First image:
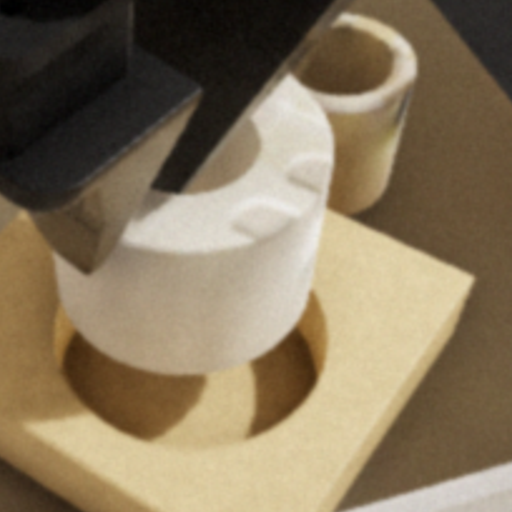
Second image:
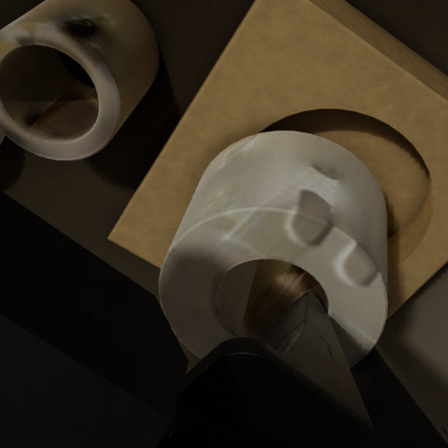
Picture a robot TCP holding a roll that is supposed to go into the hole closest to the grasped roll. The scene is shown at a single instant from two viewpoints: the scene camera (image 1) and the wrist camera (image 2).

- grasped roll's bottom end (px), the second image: (289, 218)
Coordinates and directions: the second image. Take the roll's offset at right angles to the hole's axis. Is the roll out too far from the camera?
Yes
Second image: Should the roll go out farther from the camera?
No
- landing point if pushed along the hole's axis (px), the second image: (292, 206)
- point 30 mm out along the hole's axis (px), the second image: (324, 259)
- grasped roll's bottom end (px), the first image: (182, 271)
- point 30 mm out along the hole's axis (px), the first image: (193, 247)
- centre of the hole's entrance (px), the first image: (189, 330)
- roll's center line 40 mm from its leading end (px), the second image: (272, 301)
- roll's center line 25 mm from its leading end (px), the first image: (184, 198)
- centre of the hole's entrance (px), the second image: (330, 204)
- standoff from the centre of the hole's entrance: 7.1 mm
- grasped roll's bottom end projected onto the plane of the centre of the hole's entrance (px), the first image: (182, 289)
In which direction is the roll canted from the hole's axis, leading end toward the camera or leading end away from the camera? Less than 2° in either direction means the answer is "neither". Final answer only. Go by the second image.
neither
